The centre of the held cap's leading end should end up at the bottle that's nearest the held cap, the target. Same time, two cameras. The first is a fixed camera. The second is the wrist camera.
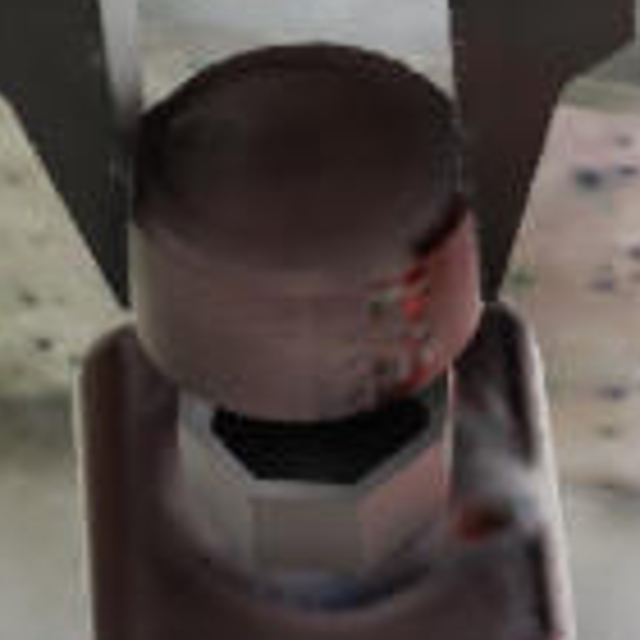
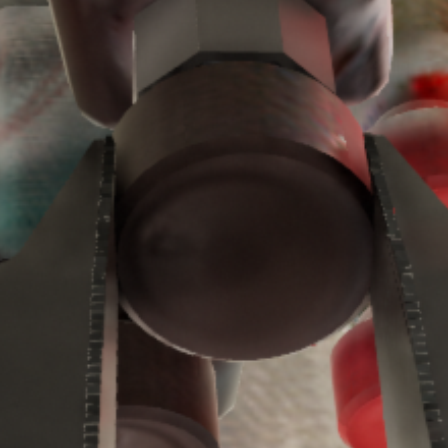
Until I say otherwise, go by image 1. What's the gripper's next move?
Swing the held cap's back end 14° toward the camera, pivoting on its leading end. Move the held cap 2.2 mm toward the camera. Then slide it straight on.
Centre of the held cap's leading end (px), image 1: (308,298)
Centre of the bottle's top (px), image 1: (315,381)
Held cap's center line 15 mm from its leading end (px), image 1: (297,156)
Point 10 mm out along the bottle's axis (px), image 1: (311,315)
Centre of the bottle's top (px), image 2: (234,122)
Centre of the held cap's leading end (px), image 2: (237,172)
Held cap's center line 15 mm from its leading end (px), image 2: (243,261)
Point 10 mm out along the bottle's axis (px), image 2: (240,193)
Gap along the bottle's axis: 9.0 mm
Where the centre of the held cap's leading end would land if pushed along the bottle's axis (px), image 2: (231,108)
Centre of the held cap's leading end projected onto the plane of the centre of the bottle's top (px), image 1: (312,357)

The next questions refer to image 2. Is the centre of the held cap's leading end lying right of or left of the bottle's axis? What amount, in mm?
Left, 0.2 mm

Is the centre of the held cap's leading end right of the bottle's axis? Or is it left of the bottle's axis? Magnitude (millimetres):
Left, 0.2 mm
